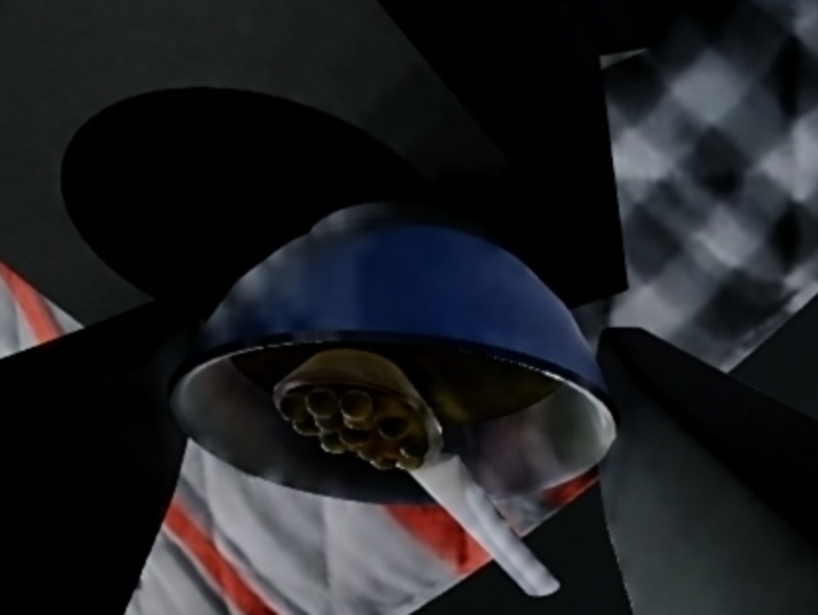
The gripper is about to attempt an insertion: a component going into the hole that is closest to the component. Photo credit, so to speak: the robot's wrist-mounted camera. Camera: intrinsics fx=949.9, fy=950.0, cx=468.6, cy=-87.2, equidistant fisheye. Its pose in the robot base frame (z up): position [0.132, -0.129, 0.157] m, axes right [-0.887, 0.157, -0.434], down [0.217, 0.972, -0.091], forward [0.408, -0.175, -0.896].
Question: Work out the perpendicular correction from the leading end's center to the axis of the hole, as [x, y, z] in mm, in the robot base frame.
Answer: [13.8, -3.8, 7.7]
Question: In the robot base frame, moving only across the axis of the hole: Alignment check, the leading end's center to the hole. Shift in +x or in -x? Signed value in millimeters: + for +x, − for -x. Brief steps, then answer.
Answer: Move right ≈ -16.2 mm, along [-0.79, 0.31, -0.52]
Move away from the camera ≈ 1.7 mm, along [0.57, 0.67, -0.47]
x: -16.2 × -0.79 + 1.7 × 0.57 = 13.8 mm
=> 13.8
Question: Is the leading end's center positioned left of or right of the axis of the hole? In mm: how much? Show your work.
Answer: Leading end at (403, 259), hole at (249, 230)
Gap along the axis ≈ 1.7 mm
Pushed straight in, it lands at (404, 246)
Its miss has a component of 156.3 px right
Scale that way ≈ 9.64 px/mm
Offset = 156.3 / 9.64 = 16.2 mm
=> right, 16.2 mm
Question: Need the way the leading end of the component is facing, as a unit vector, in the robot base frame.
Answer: [0.19, -0.72, -0.67]
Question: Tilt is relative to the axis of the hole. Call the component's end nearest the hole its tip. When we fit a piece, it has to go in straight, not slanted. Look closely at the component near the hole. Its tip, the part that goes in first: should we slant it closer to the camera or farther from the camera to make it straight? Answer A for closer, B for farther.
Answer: B
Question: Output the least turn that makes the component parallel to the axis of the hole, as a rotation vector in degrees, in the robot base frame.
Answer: [3, 0, 1]
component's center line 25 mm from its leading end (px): (388, 487)
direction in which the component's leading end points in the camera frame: [0.02, -0.59, 0.80]
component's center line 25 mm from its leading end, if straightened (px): (386, 482)
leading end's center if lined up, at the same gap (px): (246, 243)
